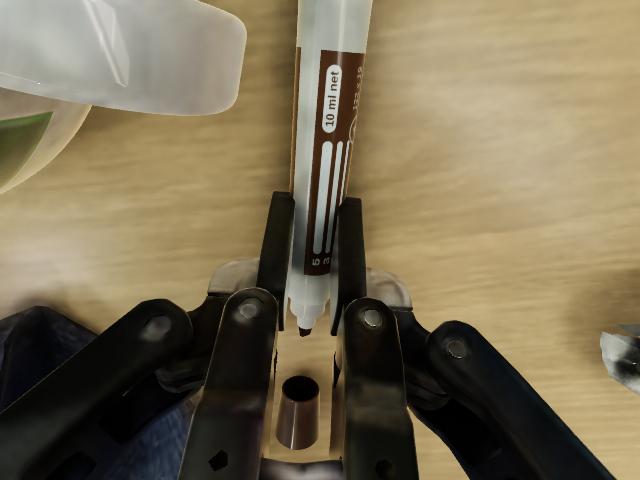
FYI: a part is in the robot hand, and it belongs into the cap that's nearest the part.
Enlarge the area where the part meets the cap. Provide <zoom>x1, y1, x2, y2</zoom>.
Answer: <zoom>220, 260, 400, 440</zoom>
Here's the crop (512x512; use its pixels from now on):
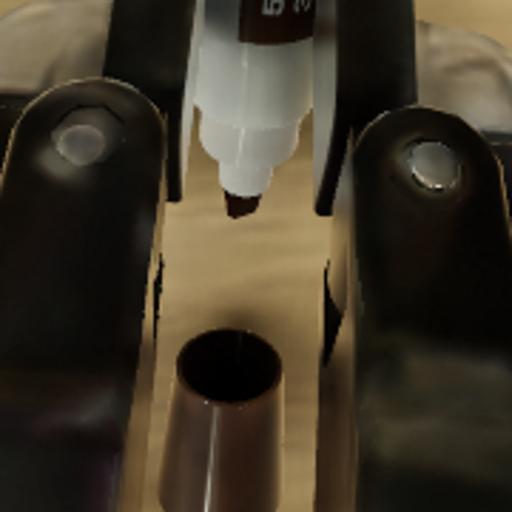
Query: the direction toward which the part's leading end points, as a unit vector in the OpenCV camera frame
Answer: [-0.09, 0.88, 0.46]
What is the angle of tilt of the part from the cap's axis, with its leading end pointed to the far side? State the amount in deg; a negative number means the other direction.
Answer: 6
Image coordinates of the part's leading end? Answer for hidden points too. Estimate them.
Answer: [243, 217]
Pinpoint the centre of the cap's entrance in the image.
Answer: [229, 365]
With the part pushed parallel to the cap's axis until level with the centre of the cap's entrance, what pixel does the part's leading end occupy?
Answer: [231, 367]
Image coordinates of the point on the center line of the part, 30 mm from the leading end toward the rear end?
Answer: [261, 25]
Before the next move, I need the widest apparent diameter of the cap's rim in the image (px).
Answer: 99 px
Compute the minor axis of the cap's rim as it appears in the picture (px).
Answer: 72 px
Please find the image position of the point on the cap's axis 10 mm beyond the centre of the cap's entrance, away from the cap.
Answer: [234, 308]
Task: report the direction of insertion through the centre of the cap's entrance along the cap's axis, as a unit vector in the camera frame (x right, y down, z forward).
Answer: [-0.08, 0.93, 0.37]
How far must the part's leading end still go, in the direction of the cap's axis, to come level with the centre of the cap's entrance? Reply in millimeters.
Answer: 26 mm
